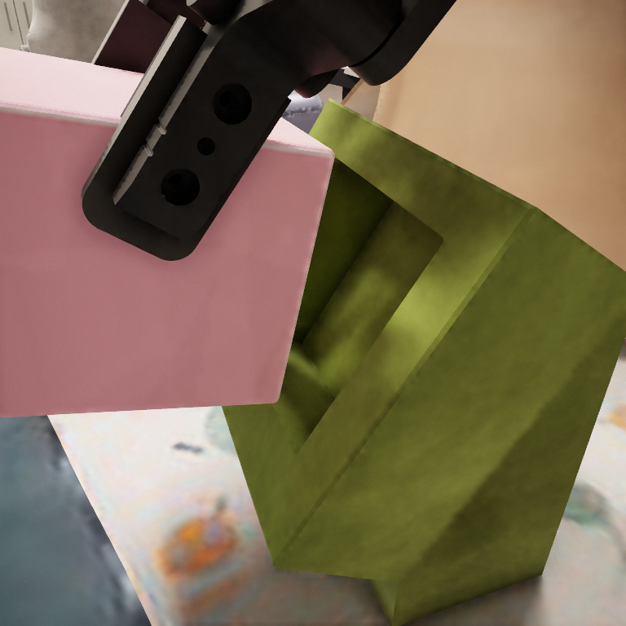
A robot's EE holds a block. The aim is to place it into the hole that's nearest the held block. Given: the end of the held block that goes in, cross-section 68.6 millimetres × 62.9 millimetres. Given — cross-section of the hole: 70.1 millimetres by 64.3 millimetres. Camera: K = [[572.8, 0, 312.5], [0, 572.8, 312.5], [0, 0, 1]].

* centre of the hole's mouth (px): (315, 287)
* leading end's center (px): (258, 234)
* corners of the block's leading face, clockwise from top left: (241, 89), (338, 151), (279, 405), (212, 282)
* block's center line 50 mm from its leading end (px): (56, 220)
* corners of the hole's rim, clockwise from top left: (330, 153), (445, 239), (295, 456), (233, 317)
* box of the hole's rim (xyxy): [233, 153, 445, 456]
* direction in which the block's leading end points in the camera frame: [0.90, 0.00, 0.44]
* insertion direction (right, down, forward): [0.79, 0.33, 0.52]
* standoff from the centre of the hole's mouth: 20.4 mm
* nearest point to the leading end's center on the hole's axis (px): (254, 260)
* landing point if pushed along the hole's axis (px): (318, 262)
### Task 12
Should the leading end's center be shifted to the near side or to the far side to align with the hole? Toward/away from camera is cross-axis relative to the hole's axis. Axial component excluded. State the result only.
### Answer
near side
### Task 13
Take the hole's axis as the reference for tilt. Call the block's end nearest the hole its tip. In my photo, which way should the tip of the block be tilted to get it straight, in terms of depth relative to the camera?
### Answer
Away from the camera
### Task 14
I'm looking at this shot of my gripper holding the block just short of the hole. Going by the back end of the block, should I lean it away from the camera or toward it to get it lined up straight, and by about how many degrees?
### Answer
Toward the camera, 2°
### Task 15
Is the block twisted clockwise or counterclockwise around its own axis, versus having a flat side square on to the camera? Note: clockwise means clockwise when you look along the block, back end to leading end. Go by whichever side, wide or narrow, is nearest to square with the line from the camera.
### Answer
clockwise
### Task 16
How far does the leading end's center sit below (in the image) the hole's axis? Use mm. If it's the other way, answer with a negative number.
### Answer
-6.8
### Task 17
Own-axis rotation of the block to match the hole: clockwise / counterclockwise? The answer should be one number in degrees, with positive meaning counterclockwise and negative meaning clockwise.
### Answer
-1
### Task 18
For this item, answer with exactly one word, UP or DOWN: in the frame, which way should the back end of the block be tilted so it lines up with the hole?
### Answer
UP
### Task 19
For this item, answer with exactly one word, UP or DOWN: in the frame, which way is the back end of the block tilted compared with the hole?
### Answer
DOWN
